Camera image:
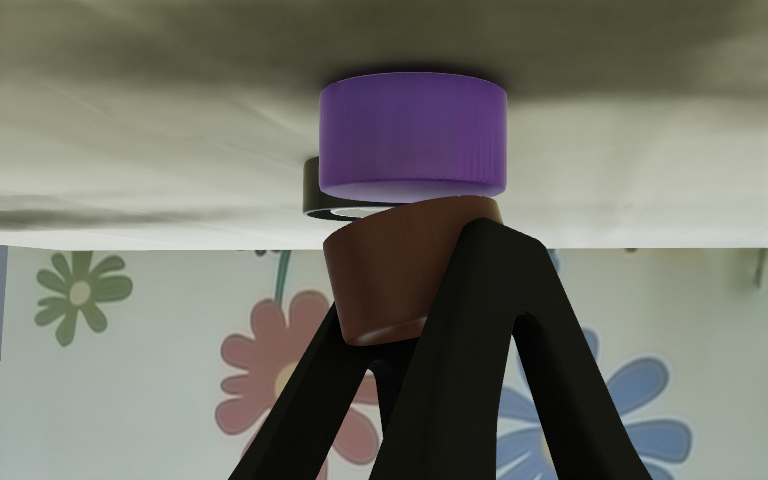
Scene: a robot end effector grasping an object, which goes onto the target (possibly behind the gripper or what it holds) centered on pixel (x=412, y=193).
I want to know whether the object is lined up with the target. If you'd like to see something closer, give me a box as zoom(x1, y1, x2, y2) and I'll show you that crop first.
zoom(270, 20, 640, 390)
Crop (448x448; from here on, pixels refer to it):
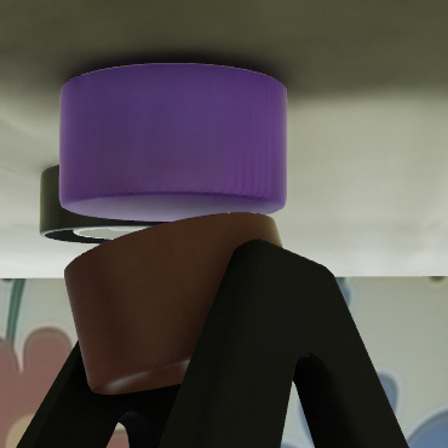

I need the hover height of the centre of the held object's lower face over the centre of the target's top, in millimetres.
6

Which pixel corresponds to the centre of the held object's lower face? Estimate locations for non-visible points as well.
[169, 249]

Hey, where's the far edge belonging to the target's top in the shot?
[172, 222]

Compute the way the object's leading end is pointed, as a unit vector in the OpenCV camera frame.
[-0.23, -0.95, 0.21]

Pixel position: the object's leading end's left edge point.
[63, 273]

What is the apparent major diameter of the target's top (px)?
224

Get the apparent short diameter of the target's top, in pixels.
28

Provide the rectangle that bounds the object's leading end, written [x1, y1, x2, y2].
[62, 211, 275, 281]

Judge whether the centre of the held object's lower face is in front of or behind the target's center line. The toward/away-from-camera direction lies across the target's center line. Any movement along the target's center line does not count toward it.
In front

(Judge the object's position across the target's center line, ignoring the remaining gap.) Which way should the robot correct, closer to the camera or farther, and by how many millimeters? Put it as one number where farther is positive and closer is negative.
+3 mm

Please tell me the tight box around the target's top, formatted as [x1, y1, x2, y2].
[61, 194, 285, 222]

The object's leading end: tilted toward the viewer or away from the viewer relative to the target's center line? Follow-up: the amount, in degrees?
8 degrees away

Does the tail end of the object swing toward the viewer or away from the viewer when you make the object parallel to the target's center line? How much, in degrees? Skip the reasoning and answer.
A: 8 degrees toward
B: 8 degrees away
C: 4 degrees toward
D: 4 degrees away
B

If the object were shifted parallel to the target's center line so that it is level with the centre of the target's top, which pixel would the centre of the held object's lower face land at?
[169, 207]

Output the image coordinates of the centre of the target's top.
[172, 209]

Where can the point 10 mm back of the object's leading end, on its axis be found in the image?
[186, 319]
